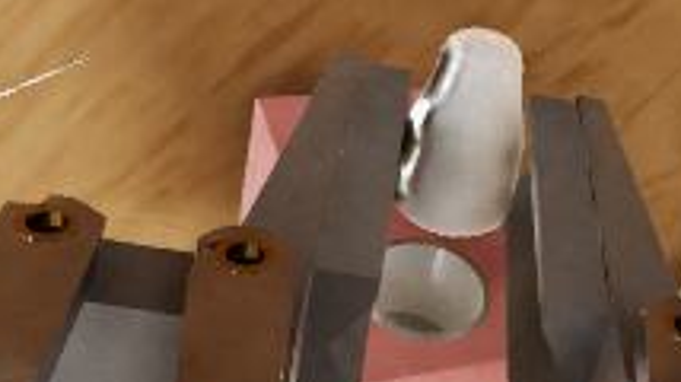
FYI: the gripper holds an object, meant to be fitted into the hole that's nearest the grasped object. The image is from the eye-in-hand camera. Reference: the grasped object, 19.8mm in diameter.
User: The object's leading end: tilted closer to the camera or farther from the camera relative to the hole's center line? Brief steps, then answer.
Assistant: If it were straight, the object would be seen about 48° from end-on
It's seen about 55° from end-on
Its rear end leans 55 - 48 = 7° farther from the camera, so its leading end points closer to the camera
=> closer

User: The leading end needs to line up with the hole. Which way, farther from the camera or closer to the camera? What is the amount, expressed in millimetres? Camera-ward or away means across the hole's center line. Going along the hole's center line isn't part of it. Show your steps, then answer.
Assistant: Leading end at (447, 204), hole at (424, 287)
Gap along the axis ≈ 16.5 mm
Pushed straight in, it lands at (427, 273)
Its miss has a component of 14.1 px farther from the camera
Scale that way ≈ 4.29 px/mm
Offset = 14.1 / 4.29 = 3.3 mm
=> 3.3 mm closer

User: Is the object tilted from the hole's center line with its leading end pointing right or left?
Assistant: right

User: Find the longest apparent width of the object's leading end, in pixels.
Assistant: 120

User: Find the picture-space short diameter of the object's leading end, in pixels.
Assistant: 69

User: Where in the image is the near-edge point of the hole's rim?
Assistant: (410, 332)

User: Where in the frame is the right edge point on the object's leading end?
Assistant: (505, 219)

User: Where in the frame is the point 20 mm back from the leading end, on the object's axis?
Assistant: (474, 100)

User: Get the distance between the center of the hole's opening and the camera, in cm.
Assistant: 18.4 cm

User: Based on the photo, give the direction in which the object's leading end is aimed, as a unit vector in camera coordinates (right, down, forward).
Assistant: [-0.24, 0.83, 0.50]

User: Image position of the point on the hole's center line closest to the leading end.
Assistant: (445, 217)
